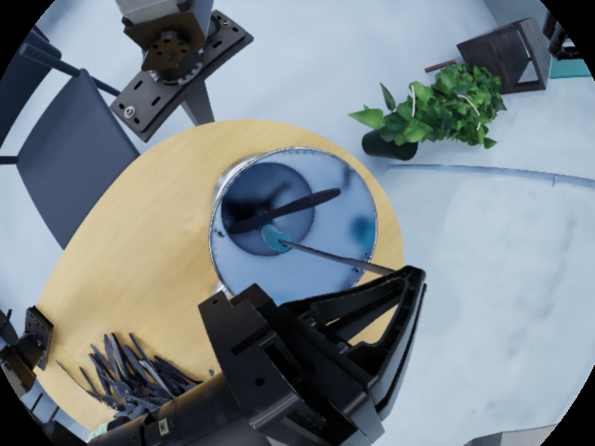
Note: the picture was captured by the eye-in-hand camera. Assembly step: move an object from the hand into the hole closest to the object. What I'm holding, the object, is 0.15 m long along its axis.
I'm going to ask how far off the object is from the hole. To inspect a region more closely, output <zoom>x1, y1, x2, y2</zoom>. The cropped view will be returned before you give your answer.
<zoom>250, 180, 350, 280</zoom>
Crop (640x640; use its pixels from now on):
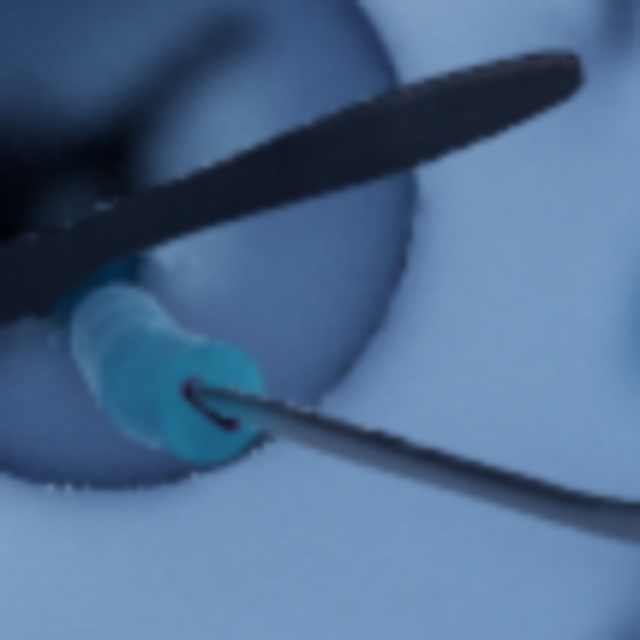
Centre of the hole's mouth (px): x=212, y=404
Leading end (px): x=203, y=395
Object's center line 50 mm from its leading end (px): x=389, y=453
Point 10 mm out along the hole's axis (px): x=243, y=415
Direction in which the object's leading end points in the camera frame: [-0.56, -0.09, 0.82]
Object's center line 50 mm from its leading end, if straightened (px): x=382, y=458
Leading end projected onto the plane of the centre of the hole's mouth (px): x=201, y=395

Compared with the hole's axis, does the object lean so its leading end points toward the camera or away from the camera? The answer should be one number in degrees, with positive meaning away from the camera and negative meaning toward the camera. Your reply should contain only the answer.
-0.8

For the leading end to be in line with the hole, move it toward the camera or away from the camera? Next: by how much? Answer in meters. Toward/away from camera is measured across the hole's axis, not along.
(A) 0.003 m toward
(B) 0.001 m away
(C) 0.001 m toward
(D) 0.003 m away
D
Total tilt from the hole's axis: 1.4°
